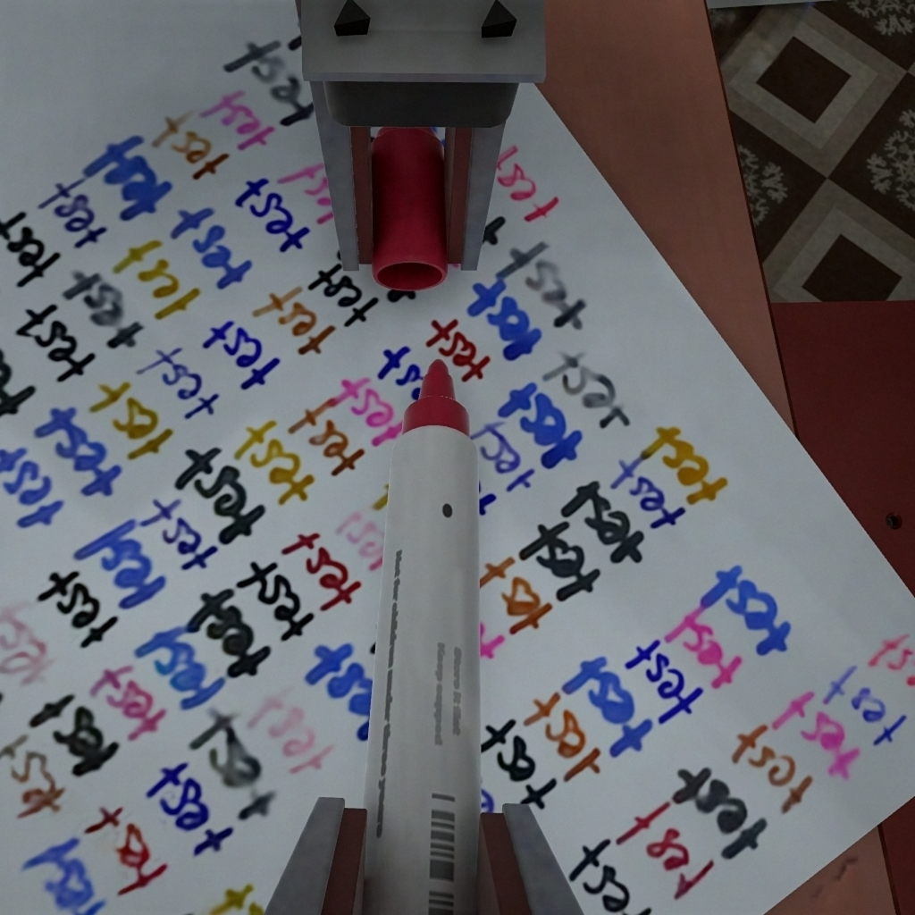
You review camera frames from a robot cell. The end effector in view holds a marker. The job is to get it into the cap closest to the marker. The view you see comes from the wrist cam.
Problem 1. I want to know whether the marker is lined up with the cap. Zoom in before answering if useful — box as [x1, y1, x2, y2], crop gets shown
[270, 190, 590, 510]
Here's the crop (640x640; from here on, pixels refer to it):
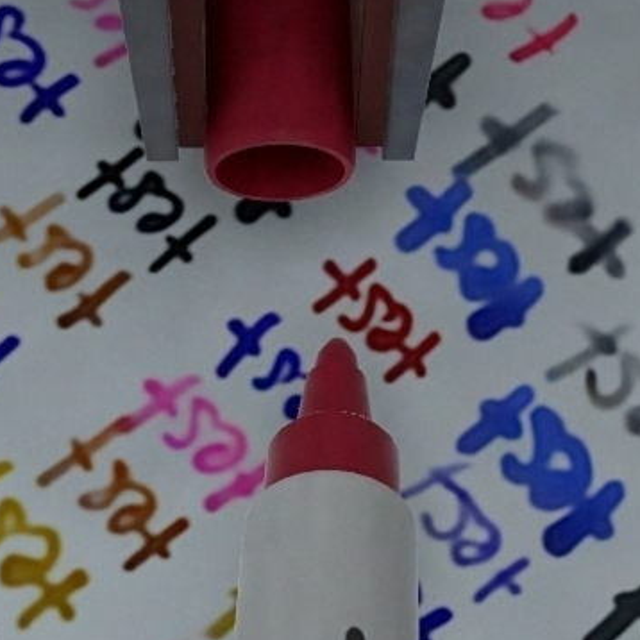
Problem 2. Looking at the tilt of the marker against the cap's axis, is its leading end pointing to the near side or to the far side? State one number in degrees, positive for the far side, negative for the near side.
30
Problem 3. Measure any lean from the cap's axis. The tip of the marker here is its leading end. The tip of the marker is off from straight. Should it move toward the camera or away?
toward
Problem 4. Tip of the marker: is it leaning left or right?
Right.
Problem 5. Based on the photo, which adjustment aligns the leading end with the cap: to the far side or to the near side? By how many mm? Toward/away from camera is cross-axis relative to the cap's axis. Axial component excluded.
0 mm
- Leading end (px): (337, 340)
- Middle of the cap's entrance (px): (280, 172)
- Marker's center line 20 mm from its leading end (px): (332, 476)
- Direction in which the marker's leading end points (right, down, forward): [0.01, -0.74, 0.67]
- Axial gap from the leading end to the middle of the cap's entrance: 19 mm
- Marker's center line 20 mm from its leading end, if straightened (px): (343, 525)
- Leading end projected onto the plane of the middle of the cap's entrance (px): (332, 169)
